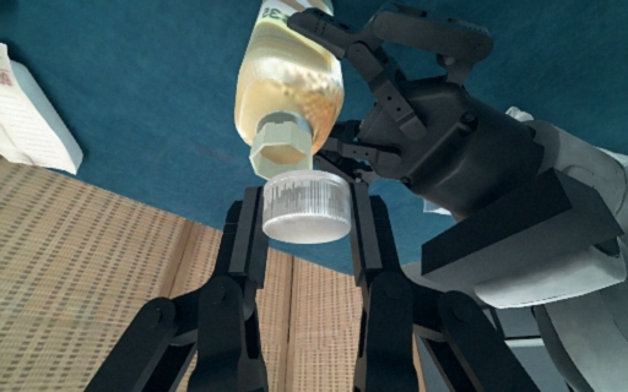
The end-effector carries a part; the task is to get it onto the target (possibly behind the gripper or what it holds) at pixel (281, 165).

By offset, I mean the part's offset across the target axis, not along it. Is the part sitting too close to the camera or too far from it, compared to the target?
Too close
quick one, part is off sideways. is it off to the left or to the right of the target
to the right
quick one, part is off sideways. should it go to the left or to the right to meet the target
to the left
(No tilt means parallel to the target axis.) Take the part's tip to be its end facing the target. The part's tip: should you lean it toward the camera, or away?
away
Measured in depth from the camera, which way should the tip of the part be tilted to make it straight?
Away from the camera
